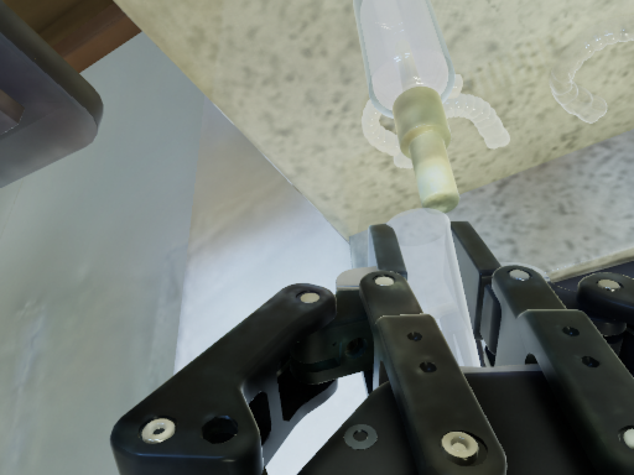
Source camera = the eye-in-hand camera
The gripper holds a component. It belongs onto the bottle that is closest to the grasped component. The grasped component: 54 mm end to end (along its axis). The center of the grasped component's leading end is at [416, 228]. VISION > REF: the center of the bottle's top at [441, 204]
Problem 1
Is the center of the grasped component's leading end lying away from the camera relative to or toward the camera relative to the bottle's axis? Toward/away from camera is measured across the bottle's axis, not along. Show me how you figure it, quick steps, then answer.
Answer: Leading end at [416, 228], bottle at [441, 204]
Gap along the axis ≈ 4.4 mm
Pushed straight on, it lands at [414, 217]
Its miss has a component of 6.6 px away from the camera
Scale that way ≈ 1.86 px/mm
Offset = 6.6 / 1.86 = 3.5 mm
Final answer: Away
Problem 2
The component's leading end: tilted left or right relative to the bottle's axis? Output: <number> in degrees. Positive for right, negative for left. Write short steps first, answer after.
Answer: Leading end at [416, 228]
30 mm back along its center line: [431, 310]
If it were straight, that would be at [433, 310]
The difference has a component of 2.1 px left
At about 3.5 px/mm, that's 2.1 / 3.5 = 0.6 mm
Its back end leans asin(0.6 / 30) = 1° that way, so its leading end points right
Final answer: 1
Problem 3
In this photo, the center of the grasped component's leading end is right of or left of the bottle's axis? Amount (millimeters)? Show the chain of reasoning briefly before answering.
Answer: Leading end at [416, 228], bottle at [441, 204]
Gap along the axis ≈ 4.4 mm
Pushed straight on, it lands at [414, 217]
Its miss has a component of 28.9 px left
Scale that way ≈ 3.15 px/mm
Offset = 28.9 / 3.15 = 9.2 mm
Final answer: Left, 9.2 mm
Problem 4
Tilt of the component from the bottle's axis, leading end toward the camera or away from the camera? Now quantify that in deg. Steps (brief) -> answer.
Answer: Leading end at [416, 228]
30 mm back along its center line: [431, 310]
If it were straight, that would be at [433, 310]
The difference has a component of 0.5 px away from the camera
At about 1.58 px/mm, that's 0.5 / 1.58 = 0.3 mm
Its back end leans asin(0.3 / 30) = 1° that way, so its leading end points toward the camera
Final answer: Toward, 1°
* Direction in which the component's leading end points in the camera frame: [-0.03, -0.82, 0.58]
